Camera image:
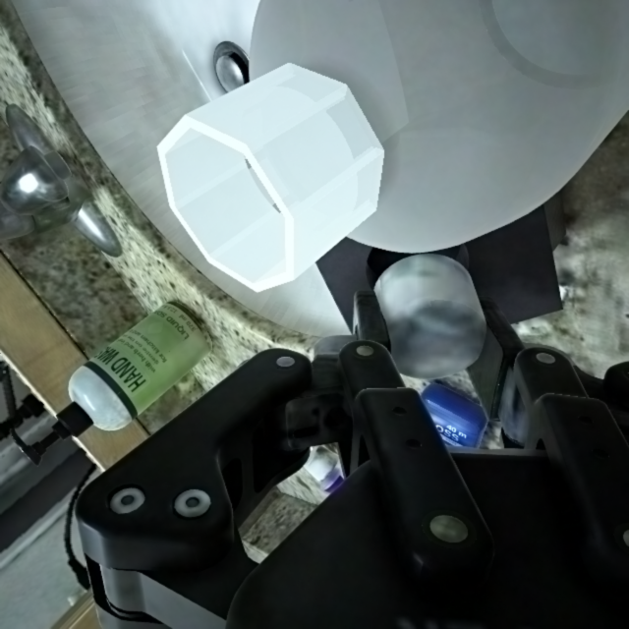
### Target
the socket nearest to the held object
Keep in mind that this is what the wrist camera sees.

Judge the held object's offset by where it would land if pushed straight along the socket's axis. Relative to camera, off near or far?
Far
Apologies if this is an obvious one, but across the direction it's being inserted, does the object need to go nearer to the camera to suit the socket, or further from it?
nearer
